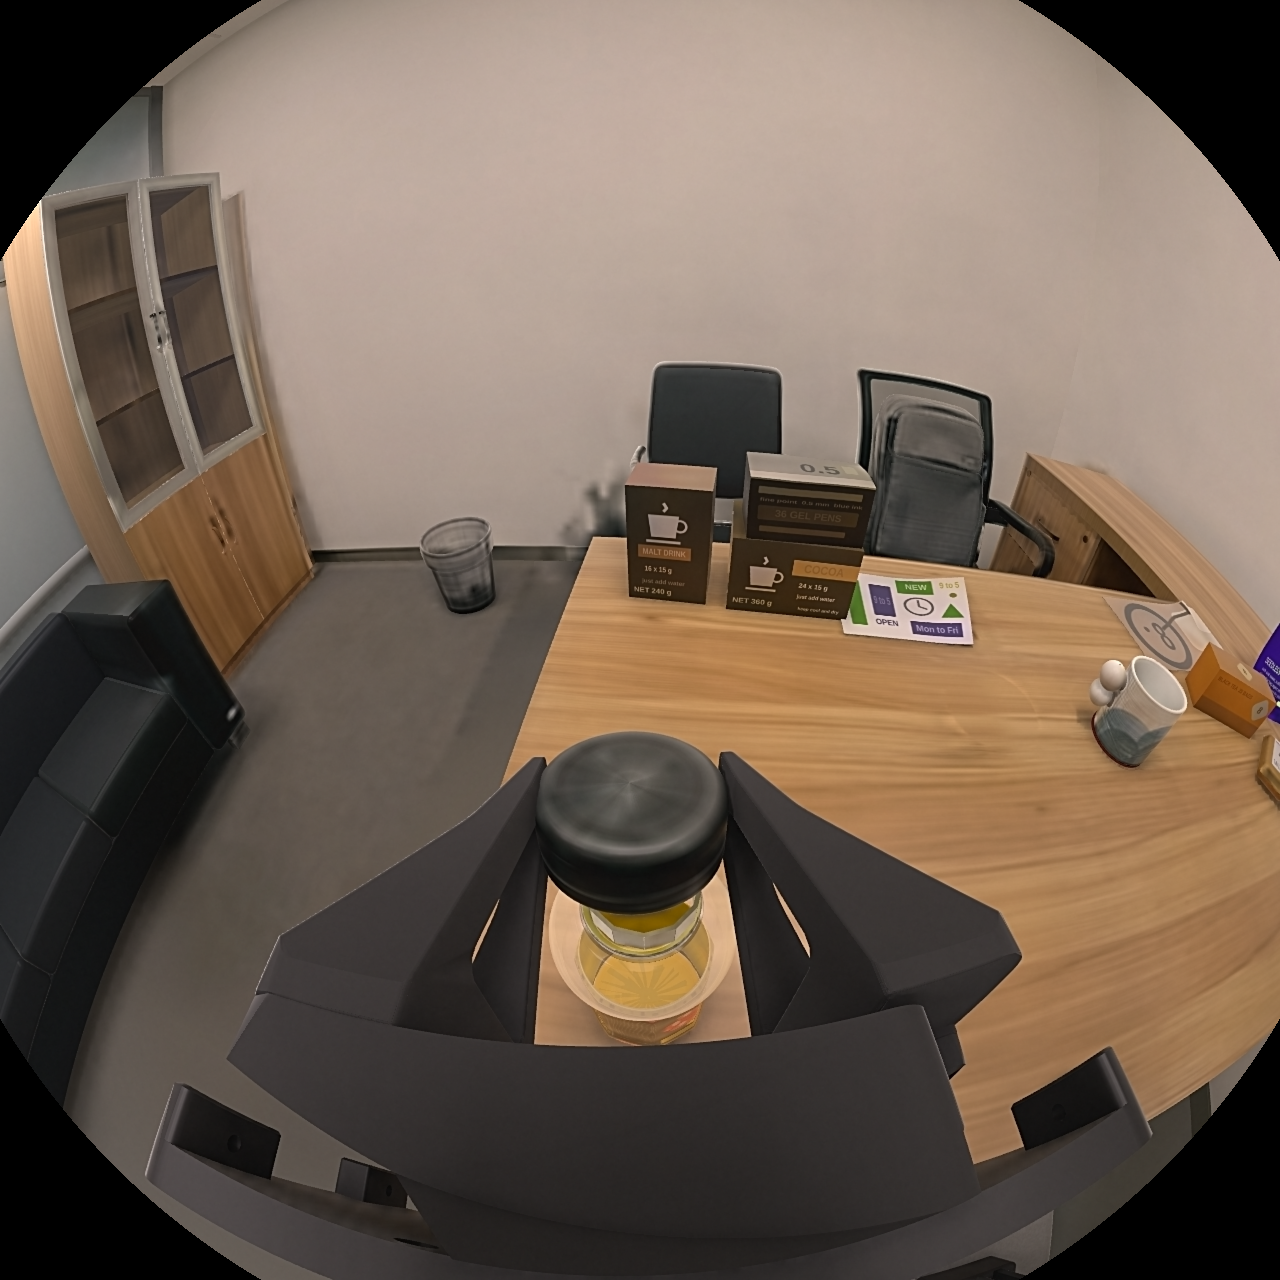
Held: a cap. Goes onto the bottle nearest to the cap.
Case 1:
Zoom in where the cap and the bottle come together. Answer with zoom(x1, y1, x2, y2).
zoom(470, 700, 820, 1050)
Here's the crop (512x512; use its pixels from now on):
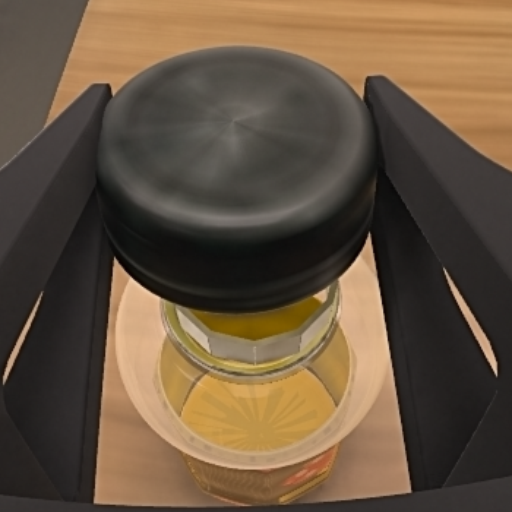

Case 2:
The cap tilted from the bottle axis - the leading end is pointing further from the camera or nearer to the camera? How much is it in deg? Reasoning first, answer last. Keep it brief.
If it were straight, the cap would be seen about 27° from end-on
It's seen about 41° from end-on
Its top leans 41 - 27 = 14° further from the camera, so its leading end points nearer to the camera
So: Nearer, 14 degrees

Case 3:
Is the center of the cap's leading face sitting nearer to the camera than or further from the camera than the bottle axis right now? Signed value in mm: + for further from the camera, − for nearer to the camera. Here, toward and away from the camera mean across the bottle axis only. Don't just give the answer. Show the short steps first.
Leading end at [237, 205], bottle at [253, 264]
Gap along the axis ≈ 38.7 mm
Pushed straight on, it lands at [243, 289]
Its miss has a component of 24.7 px nearer to the camera
Scale that way ≈ 4.49 px/mm
Offset = 24.7 / 4.49 = 5.5 mm
So: -5.5

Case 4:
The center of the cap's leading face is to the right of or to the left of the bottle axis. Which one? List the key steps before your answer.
Leading end at [237, 205], bottle at [253, 264]
Gap along the axis ≈ 38.7 mm
Pushed straight on, it lands at [243, 289]
Its miss has a component of 11.1 px to the left
Scale that way ≈ 5.01 px/mm
Offset = 11.1 / 5.01 = 2.2 mm
So: Left

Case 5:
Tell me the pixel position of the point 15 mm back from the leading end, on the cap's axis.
[233, 137]

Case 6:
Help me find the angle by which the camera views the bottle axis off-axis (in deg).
22 degrees

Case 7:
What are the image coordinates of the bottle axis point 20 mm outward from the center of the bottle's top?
[251, 223]

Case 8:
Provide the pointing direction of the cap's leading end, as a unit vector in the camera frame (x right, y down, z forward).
[0.02, 0.89, 0.45]

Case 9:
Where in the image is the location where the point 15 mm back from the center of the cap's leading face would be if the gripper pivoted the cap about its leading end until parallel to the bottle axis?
[233, 157]
